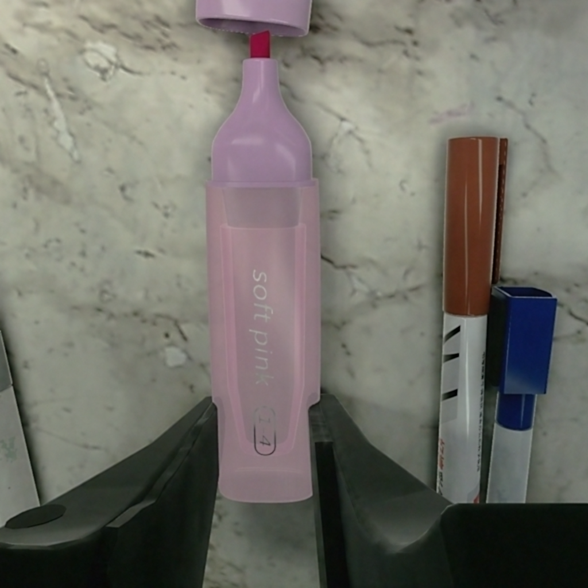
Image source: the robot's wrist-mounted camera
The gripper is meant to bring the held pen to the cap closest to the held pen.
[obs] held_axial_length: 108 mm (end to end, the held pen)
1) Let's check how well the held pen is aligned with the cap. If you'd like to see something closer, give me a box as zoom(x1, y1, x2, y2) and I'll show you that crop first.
zoom(190, 0, 390, 200)
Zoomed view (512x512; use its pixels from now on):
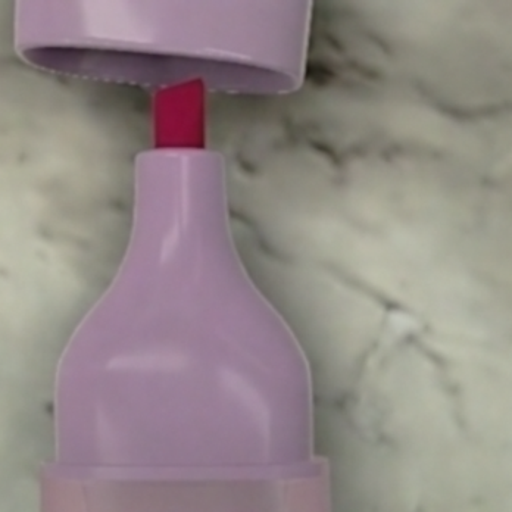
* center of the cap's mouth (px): (161, 69)
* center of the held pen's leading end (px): (178, 77)
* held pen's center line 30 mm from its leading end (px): (185, 456)
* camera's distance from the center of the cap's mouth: 13.6 cm
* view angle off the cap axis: 80°
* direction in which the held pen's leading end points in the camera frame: [0.00, -0.96, -0.27]
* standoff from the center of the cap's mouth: 0.1 cm
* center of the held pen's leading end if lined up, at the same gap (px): (160, 84)
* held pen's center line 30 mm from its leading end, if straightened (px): (152, 455)
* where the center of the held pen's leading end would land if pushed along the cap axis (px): (179, 62)

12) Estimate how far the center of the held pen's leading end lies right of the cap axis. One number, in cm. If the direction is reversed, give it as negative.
+0.1

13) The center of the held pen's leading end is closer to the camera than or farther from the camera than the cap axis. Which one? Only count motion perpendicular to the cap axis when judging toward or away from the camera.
closer

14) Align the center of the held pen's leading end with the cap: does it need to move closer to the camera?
no

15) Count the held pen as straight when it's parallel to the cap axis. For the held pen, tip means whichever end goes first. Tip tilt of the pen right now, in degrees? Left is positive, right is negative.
+5°
